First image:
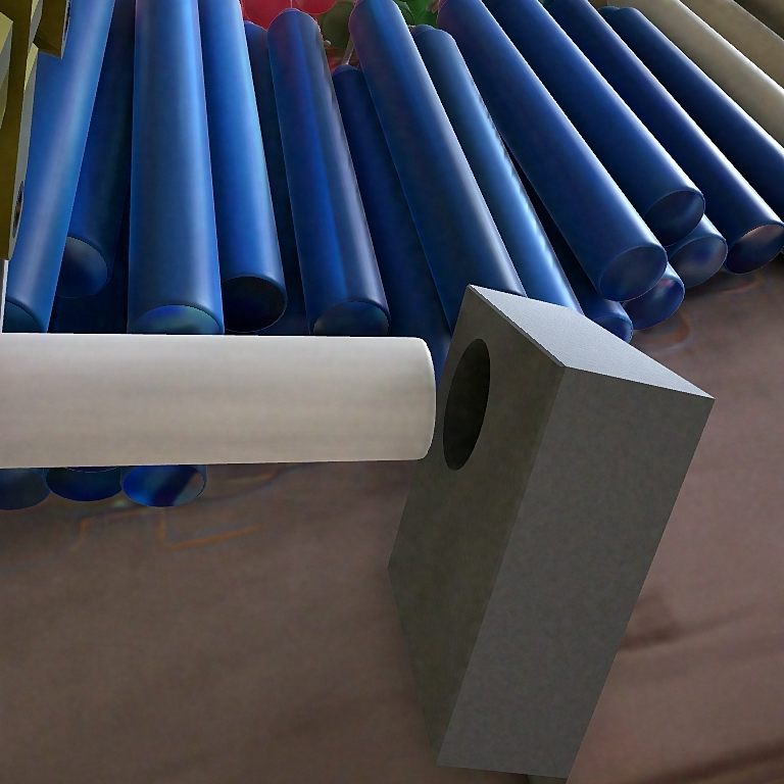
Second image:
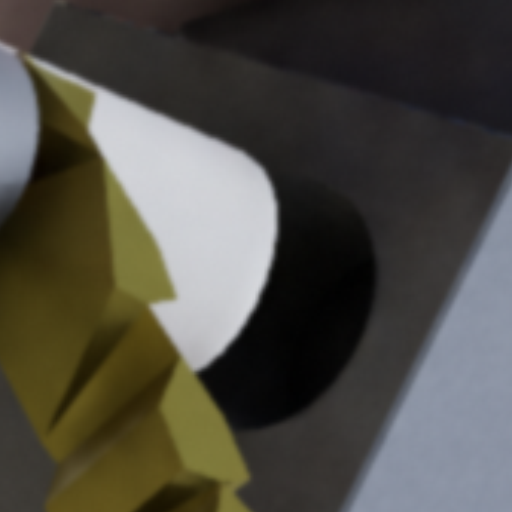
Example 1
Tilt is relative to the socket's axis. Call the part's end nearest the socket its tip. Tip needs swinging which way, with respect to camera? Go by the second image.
Away from the camera.
